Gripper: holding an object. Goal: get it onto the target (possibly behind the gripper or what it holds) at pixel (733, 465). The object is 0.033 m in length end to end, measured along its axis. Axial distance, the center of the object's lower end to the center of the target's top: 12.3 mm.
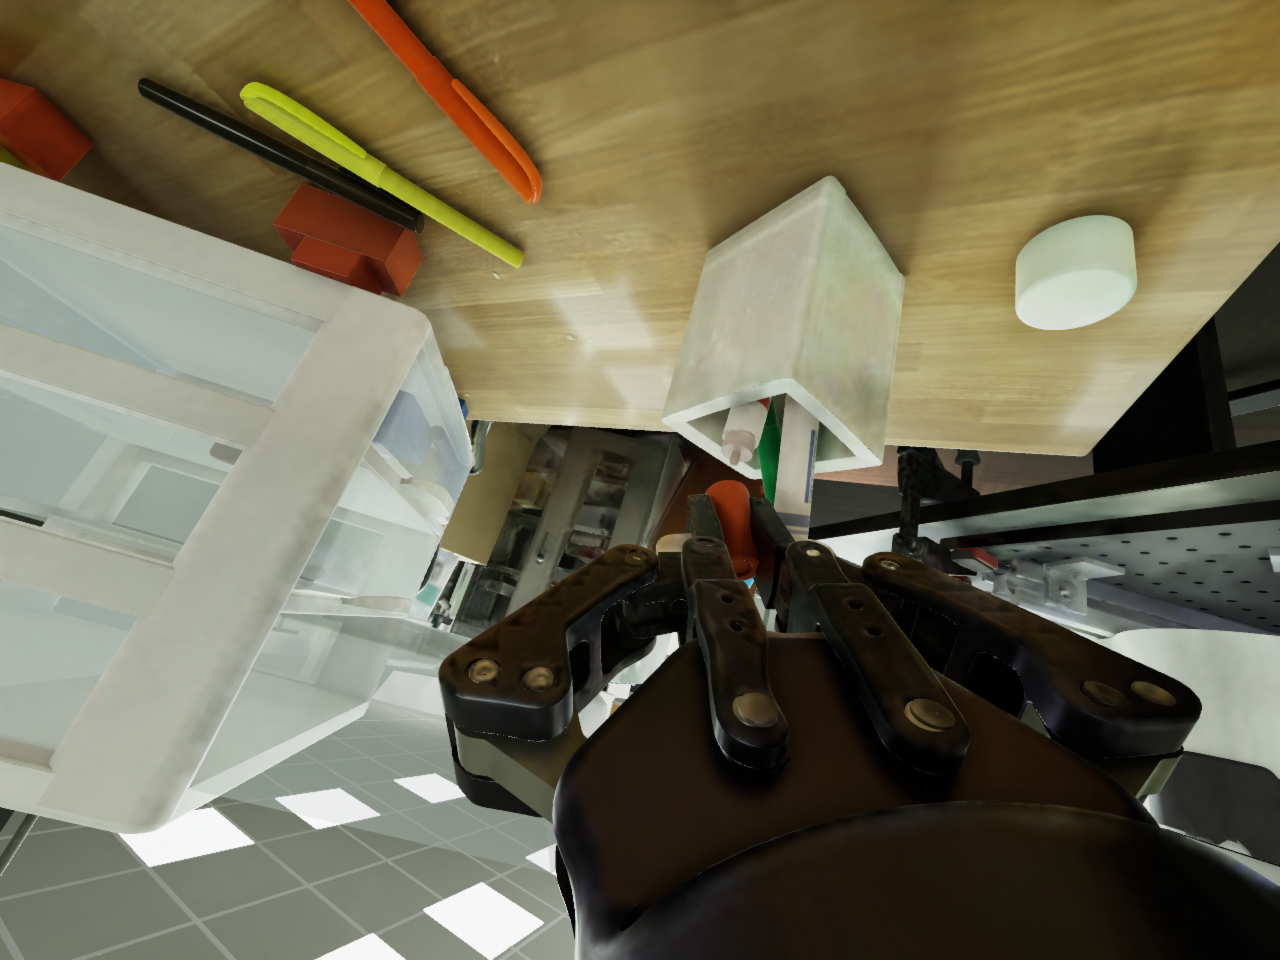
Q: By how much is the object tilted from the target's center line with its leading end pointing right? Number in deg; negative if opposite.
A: -15
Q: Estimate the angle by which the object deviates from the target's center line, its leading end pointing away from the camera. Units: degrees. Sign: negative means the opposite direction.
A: 27
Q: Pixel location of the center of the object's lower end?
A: [726, 495]
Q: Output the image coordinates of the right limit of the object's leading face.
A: [748, 496]
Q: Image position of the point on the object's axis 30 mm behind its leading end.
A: [737, 561]
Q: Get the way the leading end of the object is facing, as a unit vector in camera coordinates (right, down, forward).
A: [0.02, -0.68, 0.73]
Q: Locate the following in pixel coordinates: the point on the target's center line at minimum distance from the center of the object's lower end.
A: [726, 495]
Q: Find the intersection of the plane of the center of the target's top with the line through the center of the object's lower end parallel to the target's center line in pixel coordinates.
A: [733, 465]
